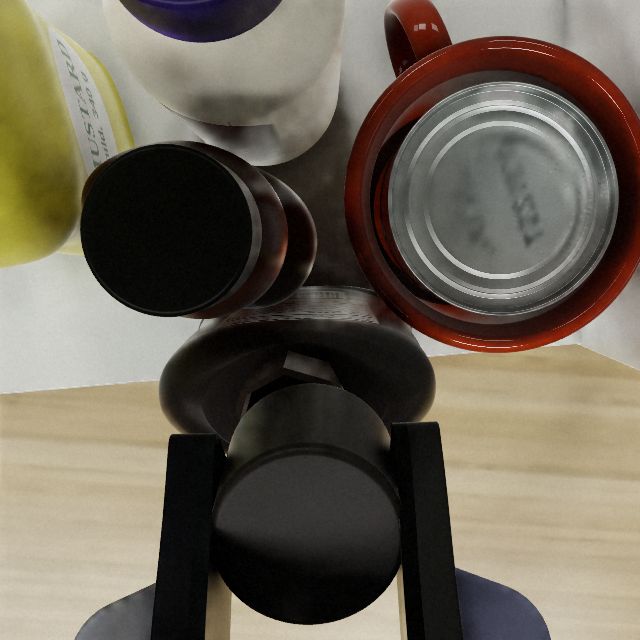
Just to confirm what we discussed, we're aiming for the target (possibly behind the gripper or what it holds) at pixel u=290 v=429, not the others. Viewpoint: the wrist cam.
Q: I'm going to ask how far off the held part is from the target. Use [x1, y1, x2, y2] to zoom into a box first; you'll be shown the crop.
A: [130, 290, 460, 620]
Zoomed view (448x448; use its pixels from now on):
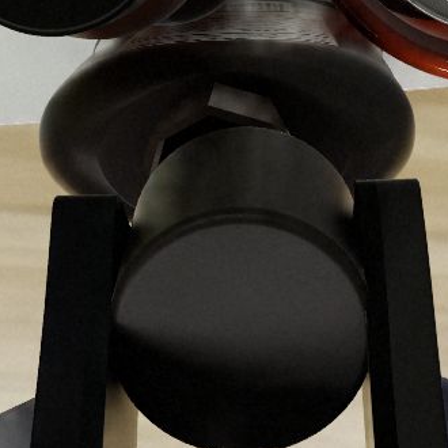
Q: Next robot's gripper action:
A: Tilt the held part's tail end 7 degrees toward the top of the picture, pivoting on its leading end. Move the held part 4 mm to the left and 2 mm toward the top of the picture. Then push it straight on.
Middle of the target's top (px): [218, 188]
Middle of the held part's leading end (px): [245, 234]
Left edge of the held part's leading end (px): [130, 234]
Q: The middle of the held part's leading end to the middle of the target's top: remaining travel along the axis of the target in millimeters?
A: Unclear from nearly end-on: roughly 7 to 24 mm. A side view would help.
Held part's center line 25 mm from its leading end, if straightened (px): [241, 300]
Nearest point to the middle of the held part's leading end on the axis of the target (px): [213, 218]
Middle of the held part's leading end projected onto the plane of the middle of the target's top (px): [247, 203]
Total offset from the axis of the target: 5 mm
